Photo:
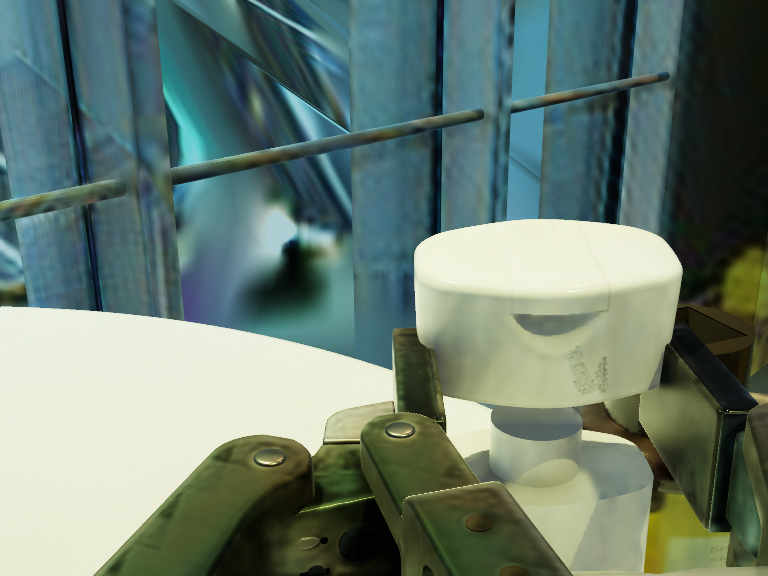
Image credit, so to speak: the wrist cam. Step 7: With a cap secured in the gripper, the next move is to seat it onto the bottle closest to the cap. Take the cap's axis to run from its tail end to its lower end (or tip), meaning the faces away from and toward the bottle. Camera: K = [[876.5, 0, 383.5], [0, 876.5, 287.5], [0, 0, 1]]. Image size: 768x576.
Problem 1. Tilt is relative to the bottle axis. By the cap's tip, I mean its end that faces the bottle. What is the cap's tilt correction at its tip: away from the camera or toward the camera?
The tip needs 8° toward the camera.
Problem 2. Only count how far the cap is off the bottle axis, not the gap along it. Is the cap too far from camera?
No
